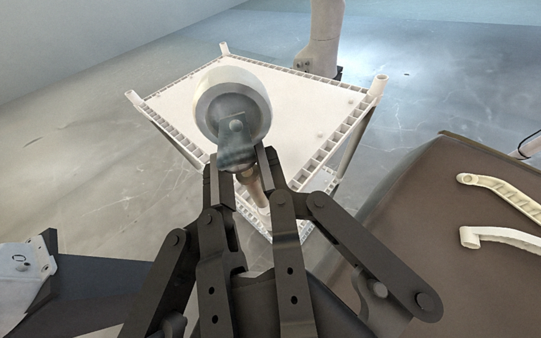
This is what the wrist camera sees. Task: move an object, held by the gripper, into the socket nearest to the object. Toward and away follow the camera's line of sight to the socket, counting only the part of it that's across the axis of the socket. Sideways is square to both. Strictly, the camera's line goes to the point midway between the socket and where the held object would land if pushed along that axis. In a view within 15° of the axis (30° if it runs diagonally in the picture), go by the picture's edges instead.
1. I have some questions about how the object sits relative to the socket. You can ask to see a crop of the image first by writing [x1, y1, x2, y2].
[210, 140, 310, 240]
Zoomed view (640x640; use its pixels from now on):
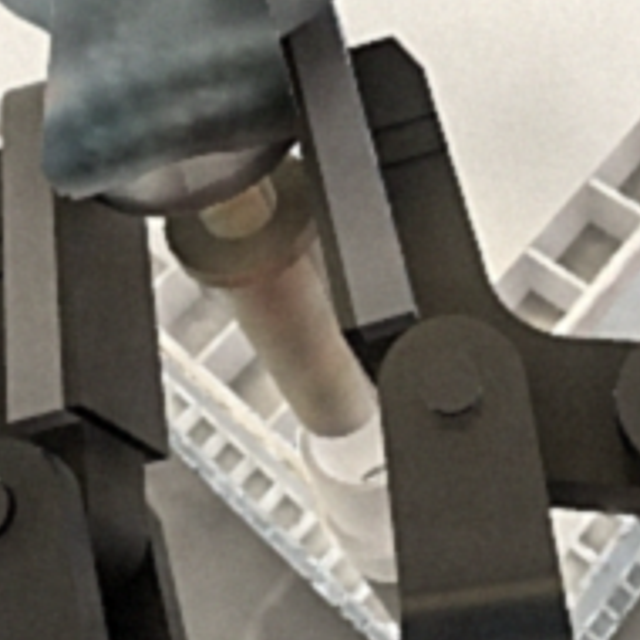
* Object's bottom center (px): x=342, y=405
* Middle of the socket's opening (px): x=357, y=432
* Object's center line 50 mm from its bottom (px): x=256, y=215
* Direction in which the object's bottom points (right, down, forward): [0.17, 0.62, 0.77]
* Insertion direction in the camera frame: [0.14, 0.55, 0.82]
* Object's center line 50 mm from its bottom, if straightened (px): x=265, y=243
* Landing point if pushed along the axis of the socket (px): x=345, y=412
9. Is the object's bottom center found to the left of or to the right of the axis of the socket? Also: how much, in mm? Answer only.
Left, 0.4 mm
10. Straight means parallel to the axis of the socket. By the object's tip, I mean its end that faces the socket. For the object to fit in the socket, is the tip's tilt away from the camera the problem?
No
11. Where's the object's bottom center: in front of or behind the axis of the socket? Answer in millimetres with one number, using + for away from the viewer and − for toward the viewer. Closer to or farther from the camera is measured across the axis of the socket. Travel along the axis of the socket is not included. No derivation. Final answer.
3.8
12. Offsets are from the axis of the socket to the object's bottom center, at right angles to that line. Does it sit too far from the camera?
Yes.
